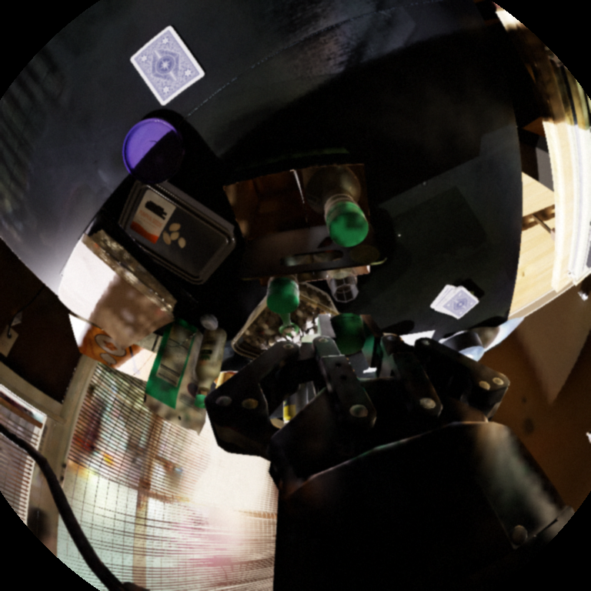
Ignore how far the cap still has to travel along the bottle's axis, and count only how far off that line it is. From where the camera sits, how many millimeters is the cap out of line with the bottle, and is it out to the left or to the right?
5 mm, to the left
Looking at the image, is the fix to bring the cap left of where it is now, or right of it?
The fix is to bring it right.
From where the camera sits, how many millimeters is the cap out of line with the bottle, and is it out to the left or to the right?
5 mm, to the left
